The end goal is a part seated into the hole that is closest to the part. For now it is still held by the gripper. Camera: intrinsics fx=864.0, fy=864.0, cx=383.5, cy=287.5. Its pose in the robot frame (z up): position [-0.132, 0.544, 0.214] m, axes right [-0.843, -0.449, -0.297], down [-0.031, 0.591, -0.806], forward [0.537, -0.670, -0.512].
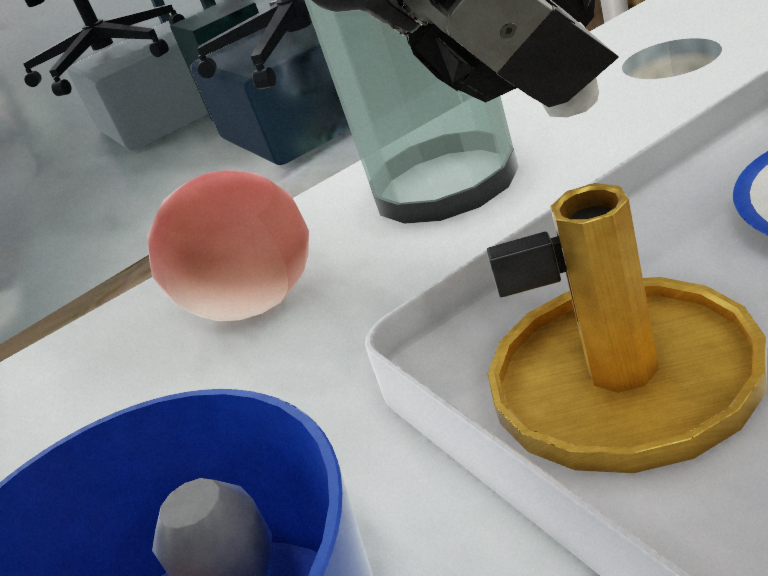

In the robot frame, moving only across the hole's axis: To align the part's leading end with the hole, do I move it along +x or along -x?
+x
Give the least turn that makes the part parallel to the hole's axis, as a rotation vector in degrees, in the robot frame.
[1, 0, 0]
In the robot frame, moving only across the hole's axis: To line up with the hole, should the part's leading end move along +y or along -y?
-y
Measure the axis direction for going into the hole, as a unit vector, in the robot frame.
[0.00, 0.00, -1.00]
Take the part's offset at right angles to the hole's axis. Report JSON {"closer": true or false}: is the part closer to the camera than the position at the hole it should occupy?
{"closer": true}
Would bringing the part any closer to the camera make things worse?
Yes
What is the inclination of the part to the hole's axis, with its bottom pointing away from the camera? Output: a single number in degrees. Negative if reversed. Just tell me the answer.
+1
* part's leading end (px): (571, 106)
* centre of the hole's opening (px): (588, 202)
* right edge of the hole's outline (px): (619, 195)
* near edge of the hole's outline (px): (591, 217)
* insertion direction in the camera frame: [0.30, 0.81, 0.51]
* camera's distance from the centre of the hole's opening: 28.1 cm
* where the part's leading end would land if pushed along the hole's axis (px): (591, 204)
